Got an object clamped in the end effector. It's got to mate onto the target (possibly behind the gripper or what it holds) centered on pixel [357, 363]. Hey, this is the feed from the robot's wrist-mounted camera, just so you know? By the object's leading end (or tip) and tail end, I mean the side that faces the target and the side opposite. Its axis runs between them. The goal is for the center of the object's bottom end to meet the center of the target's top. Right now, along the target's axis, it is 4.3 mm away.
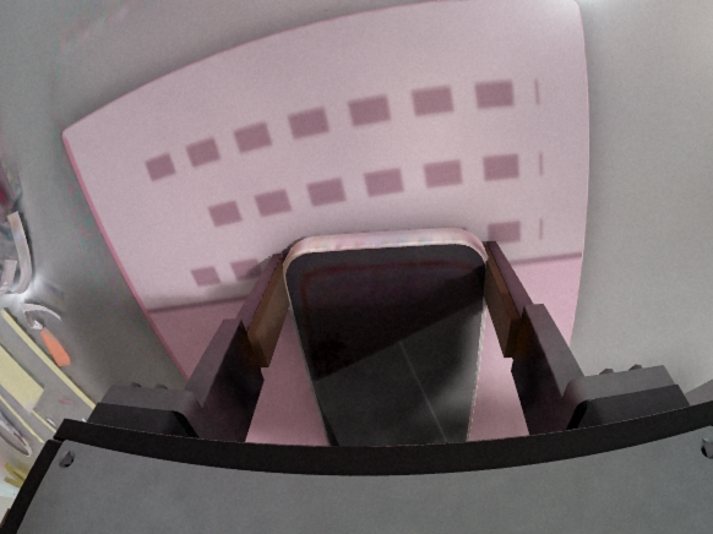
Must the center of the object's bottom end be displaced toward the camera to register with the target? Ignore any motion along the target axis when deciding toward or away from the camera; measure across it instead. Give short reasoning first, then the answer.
Leading end at (394, 383), target at (357, 363)
Gap along the axis ≈ 4.3 mm
Pushed straight on, it lands at (395, 377)
Its miss has a component of 11.5 px away from the camera
Scale that way ≈ 1.4 px/mm
Offset = 11.5 / 1.4 = 8.2 mm
=> yes
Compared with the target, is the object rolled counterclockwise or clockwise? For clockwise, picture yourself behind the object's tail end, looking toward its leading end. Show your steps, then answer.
Across its leading end, its midline runs from (319, 385) to (471, 379)
Matched to the target, that would run from (321, 390) to (471, 374)
So it's rolled about 5° clockwise
=> clockwise
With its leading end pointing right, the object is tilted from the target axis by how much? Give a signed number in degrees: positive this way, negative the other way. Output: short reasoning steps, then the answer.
Leading end at (394, 383)
10 mm back along its center line: (394, 399)
If it were straight, that would be at (394, 399)
The difference has a component of 0.2 px right
At about 2.13 px/mm, that's 0.2 / 2.13 = 0.1 mm
Its tail end leans asin(0.1 / 10) = 1° that way, so its leading end points left
=> -1
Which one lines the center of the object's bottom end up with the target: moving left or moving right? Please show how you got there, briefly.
Leading end at (394, 383), target at (357, 363)
Gap along the axis ≈ 4.3 mm
Pushed straight on, it lands at (395, 377)
Its miss has a component of 38.4 px right
Scale that way ≈ 2.05 px/mm
Offset = 38.4 / 2.05 = 18.7 mm
=> left
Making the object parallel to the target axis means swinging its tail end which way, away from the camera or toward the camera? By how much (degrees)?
2° away
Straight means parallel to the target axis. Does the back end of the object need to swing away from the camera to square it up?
Yes
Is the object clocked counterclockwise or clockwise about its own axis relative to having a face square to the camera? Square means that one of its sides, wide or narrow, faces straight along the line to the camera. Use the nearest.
counterclockwise
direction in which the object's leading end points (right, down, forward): [0.06, -0.55, 0.83]
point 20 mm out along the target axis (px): (353, 395)
